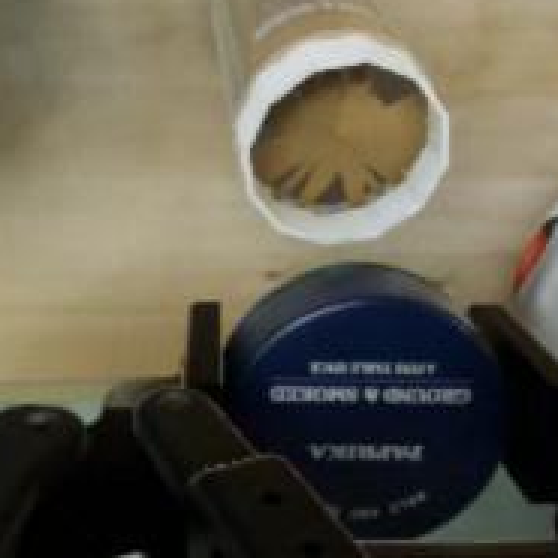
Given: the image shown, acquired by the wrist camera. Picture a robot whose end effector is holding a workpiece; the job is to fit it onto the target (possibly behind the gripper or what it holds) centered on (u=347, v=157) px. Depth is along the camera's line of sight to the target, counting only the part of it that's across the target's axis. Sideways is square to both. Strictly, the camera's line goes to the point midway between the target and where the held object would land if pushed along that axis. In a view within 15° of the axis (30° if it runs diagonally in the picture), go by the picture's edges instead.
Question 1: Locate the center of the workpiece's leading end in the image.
[350, 389]
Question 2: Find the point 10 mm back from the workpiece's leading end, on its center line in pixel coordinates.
[360, 415]
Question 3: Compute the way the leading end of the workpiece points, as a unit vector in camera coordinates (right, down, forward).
[-0.02, -0.33, 0.95]
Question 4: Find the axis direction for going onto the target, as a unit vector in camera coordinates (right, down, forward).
[-0.07, -0.57, 0.82]
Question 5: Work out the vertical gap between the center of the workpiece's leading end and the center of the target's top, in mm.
44 mm
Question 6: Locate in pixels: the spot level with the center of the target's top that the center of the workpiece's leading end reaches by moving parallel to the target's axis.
[311, 260]
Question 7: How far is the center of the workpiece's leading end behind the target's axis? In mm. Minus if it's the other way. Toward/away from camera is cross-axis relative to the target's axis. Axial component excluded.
+23
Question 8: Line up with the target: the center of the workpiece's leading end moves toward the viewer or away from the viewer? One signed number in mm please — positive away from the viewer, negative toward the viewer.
-23
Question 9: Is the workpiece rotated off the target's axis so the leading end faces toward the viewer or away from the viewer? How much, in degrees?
away, 16°
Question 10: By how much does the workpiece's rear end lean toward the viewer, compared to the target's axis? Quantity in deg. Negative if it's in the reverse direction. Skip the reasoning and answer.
+16
